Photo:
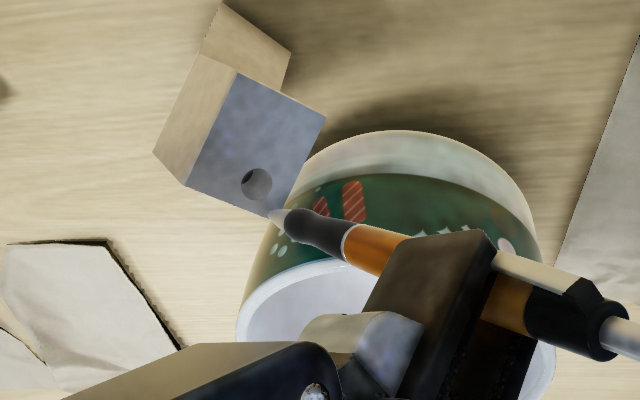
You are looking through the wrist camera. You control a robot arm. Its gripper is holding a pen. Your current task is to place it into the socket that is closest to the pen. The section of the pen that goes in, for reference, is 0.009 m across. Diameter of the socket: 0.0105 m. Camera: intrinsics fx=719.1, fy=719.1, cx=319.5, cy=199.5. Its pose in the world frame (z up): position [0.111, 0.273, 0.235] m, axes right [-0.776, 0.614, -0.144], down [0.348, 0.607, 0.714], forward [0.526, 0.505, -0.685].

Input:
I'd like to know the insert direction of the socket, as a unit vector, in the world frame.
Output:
[0.67, 0.00, -0.74]
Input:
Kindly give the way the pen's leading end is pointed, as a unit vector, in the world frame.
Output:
[0.79, 0.05, -0.61]
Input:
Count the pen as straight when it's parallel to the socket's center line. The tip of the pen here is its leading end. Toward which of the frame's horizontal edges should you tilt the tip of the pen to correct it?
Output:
Toward the top edge
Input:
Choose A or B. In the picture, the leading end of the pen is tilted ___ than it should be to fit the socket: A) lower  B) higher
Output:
A
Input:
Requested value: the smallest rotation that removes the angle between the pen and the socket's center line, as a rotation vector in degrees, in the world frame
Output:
[-2, 10, -2]
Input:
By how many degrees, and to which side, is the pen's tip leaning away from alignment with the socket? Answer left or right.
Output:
5 degrees, left
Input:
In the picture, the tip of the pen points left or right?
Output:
left
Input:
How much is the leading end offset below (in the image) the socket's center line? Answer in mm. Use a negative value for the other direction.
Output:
10.3
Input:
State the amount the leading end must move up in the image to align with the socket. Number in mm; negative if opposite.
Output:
10.3
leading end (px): (271, 214)
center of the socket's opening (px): (256, 184)
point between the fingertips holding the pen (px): (472, 277)
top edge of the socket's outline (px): (256, 168)
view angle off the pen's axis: 27°
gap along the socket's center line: 1.5 mm
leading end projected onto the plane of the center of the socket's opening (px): (269, 213)
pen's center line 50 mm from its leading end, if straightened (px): (340, 274)
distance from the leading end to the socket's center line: 11.0 mm
